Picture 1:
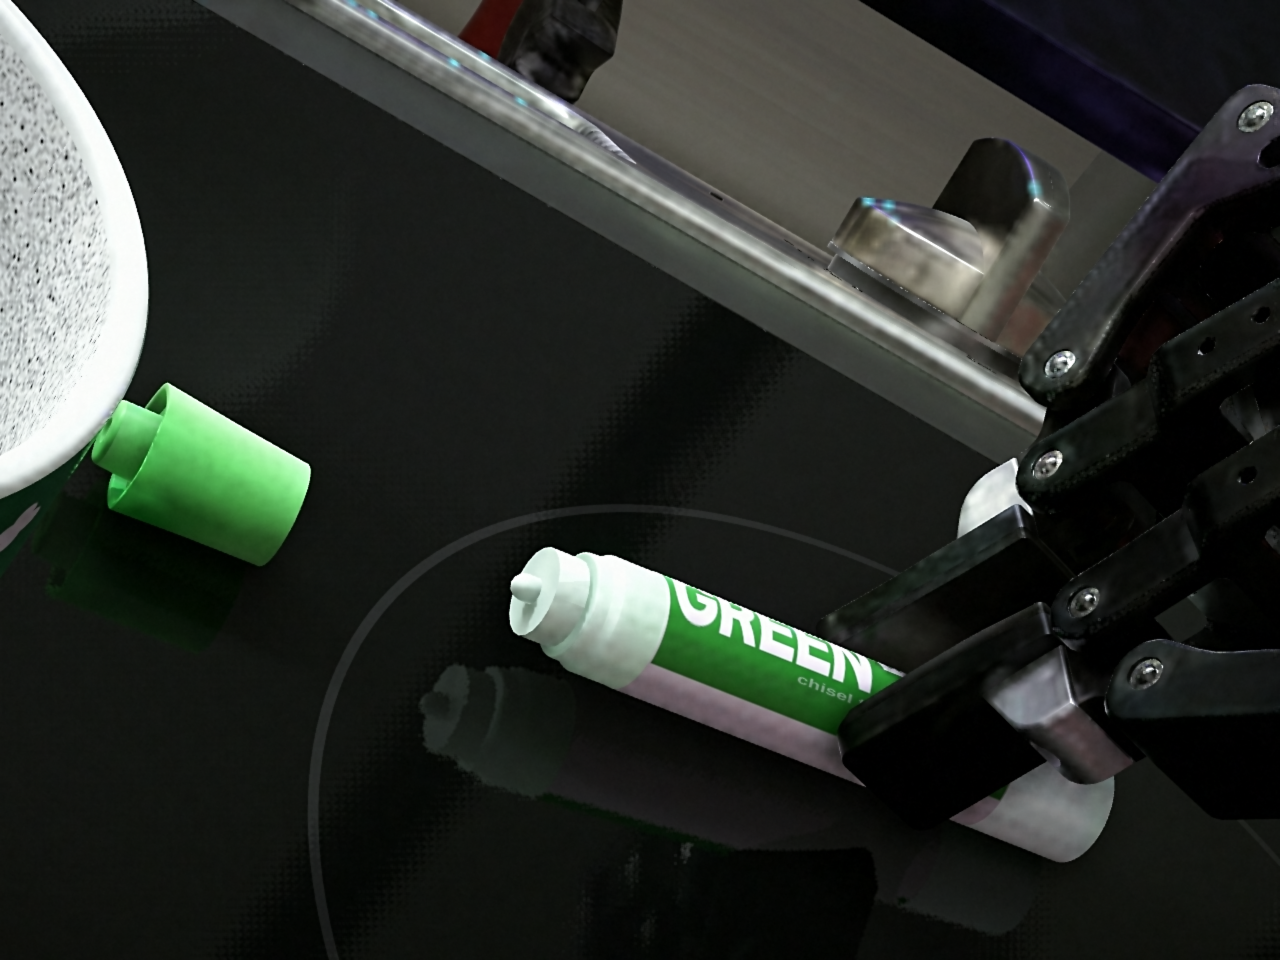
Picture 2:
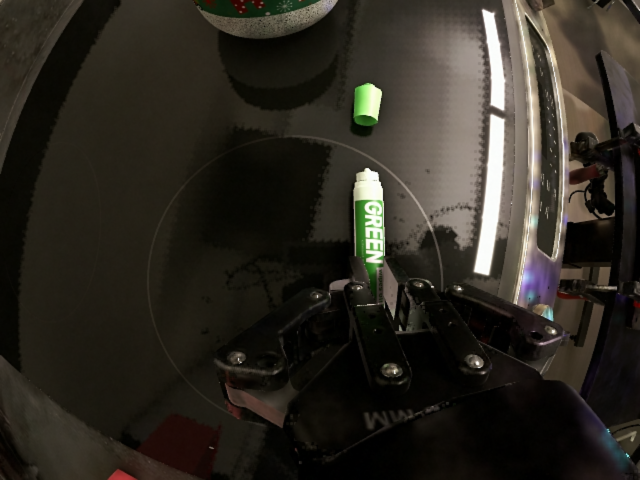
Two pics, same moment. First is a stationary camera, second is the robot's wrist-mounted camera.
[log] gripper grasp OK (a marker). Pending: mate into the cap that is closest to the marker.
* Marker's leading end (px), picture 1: (512, 582)
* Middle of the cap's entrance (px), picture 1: (283, 515)
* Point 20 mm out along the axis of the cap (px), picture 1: (408, 574)
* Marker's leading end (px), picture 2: (367, 168)
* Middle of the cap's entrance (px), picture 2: (365, 120)
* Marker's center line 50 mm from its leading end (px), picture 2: (369, 249)
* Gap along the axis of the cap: 34.6 mm
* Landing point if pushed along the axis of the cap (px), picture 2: (372, 119)
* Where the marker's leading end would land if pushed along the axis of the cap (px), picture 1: (299, 479)

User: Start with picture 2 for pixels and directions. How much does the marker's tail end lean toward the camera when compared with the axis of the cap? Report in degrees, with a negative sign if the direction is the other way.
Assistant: -3

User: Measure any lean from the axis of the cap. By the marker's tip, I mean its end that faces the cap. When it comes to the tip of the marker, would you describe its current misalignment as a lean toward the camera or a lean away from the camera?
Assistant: Toward

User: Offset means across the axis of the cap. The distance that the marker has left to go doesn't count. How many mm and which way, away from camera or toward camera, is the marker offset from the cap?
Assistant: 3.3 mm toward the camera.

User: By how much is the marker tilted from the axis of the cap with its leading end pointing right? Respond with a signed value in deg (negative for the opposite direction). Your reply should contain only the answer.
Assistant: -9
